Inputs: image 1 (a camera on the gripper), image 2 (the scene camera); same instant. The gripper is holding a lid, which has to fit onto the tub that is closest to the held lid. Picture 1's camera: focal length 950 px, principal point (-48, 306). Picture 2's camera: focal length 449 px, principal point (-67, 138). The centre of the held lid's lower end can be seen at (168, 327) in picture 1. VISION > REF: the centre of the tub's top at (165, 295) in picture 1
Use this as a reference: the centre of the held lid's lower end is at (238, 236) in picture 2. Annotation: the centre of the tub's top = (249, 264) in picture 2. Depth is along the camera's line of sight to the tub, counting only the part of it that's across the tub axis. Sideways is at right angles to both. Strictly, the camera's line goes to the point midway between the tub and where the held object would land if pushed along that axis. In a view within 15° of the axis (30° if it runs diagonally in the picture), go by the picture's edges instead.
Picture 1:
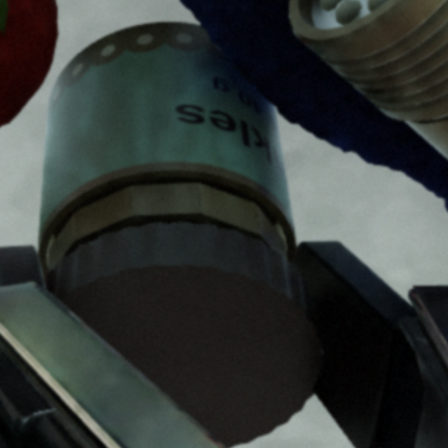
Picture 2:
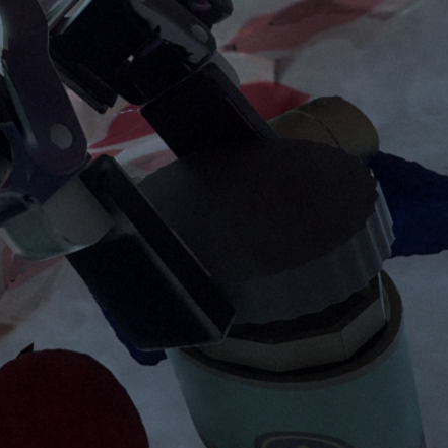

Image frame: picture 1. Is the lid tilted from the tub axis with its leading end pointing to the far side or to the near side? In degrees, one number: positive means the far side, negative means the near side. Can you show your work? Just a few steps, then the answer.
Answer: If it were straight, the lid would be seen about 53° from end-on
It's seen about 47° from end-on
Its back end leans 53 - 47 = 6° to the near side, so its leading end points to the far side
=> +6
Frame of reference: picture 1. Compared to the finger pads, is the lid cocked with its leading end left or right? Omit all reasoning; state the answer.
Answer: Right
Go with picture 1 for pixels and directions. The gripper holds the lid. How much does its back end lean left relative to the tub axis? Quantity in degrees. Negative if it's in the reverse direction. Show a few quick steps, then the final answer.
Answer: Leading end at (168, 327)
10 mm back along its center line: (169, 371)
If it were straight, that would be at (170, 375)
The difference has a component of 0.3 px left
At about 6.12 px/mm, that's 0.3 / 6.12 = 0.0 mm
Its back end leans asin(0.0 / 10) = 0° that way
=> 0
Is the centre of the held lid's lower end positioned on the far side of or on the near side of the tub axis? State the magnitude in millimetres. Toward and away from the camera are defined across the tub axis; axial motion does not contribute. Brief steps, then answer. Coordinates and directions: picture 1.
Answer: Picture 1: leading end at (168, 327), tub at (165, 295)
Picture 2: leading end at (238, 236), tub at (249, 264)
Let g be the gap along the axis, d the offset away from picture 1's camera, and s the offset to the right in picture 1
s ≈ 0.3 mm
In picture 1 it looks 5.6 mm out along the axis: 0.78 g + 0.63 d = 5.6
In picture 2 it looks -0.4 mm across the axis (right is positive): 0.97 d + 0.23 s = -0.4
Solving: g = 7.6 mm, d = -0.5 mm
=> 0.5 mm to the near side
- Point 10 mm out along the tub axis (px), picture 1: (166, 340)
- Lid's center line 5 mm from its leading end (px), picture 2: (230, 218)
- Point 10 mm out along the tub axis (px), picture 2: (238, 229)
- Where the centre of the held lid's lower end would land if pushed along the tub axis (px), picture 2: (246, 263)
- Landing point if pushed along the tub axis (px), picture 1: (166, 293)
